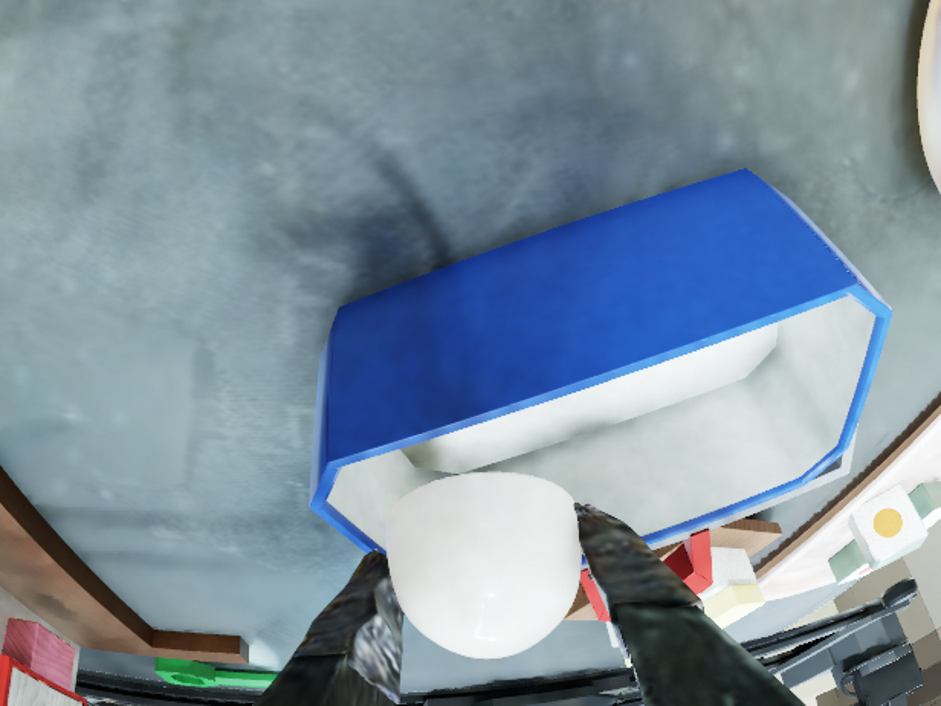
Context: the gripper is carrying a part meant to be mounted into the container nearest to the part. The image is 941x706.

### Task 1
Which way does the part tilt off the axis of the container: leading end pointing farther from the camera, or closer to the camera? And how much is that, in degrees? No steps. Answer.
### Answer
farther, 1 degree
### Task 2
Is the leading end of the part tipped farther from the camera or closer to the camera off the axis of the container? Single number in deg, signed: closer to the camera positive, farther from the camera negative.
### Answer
-1
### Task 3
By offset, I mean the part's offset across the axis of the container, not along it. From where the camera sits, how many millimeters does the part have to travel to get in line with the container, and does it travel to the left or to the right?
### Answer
31.4 mm, to the right
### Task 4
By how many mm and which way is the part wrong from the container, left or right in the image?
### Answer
31.4 mm left
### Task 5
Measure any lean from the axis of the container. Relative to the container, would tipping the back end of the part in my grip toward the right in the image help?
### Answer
Yes
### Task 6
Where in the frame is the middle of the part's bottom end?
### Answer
[481, 520]
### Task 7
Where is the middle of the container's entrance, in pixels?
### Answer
[627, 484]
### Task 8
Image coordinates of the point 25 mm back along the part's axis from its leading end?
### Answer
[492, 636]
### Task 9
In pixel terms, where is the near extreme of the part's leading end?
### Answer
[456, 469]
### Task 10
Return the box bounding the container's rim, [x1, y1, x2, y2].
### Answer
[293, 280, 893, 599]
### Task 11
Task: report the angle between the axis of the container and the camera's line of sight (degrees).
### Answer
62 degrees
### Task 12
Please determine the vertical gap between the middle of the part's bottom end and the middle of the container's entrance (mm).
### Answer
2.7 mm
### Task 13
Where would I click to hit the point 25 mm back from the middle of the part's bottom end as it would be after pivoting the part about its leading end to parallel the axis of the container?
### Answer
[500, 635]
